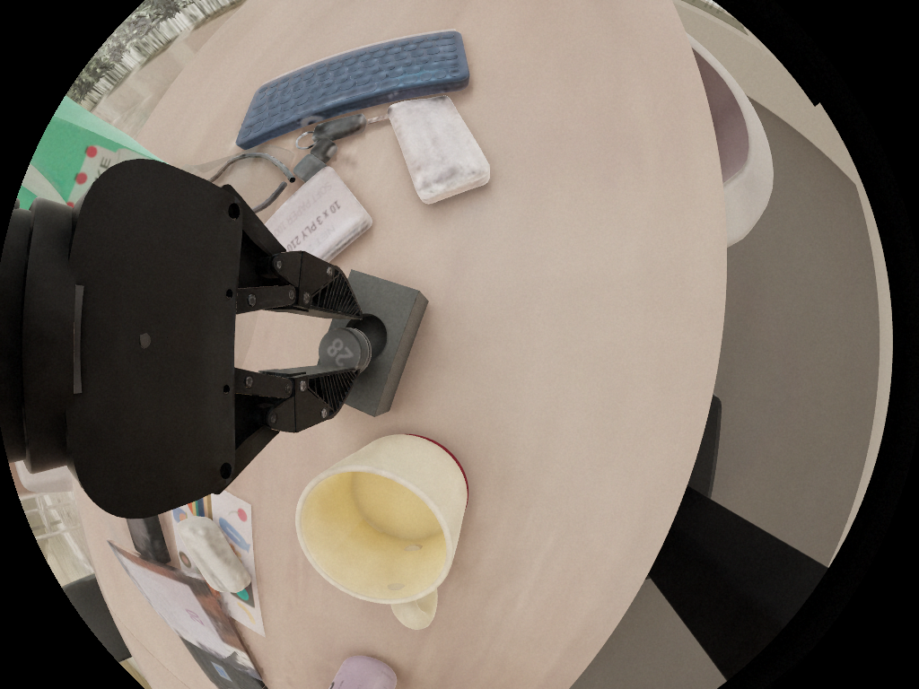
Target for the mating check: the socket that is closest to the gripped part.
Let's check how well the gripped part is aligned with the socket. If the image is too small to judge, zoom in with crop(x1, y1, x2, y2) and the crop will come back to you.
crop(290, 280, 440, 430)
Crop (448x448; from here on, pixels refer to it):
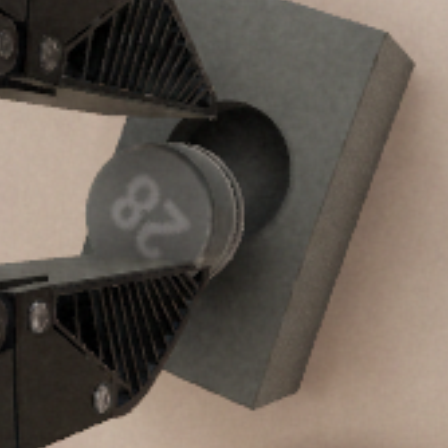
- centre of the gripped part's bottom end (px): (179, 214)
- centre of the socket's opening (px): (222, 171)
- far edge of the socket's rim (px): (160, 159)
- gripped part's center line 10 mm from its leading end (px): (160, 215)
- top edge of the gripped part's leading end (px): (191, 144)
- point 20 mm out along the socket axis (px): (186, 162)
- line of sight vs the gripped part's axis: 24 deg
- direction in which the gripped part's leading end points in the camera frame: [0.07, 0.00, 1.00]
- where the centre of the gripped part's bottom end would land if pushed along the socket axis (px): (197, 217)
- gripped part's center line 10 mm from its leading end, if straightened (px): (159, 212)
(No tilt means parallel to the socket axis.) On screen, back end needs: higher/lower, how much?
Higher, 4°
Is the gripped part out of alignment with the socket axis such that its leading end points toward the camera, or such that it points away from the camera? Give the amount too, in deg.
away, 2 deg
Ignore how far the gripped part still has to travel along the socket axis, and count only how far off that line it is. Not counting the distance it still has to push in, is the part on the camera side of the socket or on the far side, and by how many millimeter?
On the far side, 4.1 mm.
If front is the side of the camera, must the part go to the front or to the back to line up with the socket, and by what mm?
To the front, 4.1 mm.
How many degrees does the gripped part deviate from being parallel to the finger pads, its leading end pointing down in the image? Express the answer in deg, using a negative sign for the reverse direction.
0
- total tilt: 4 deg
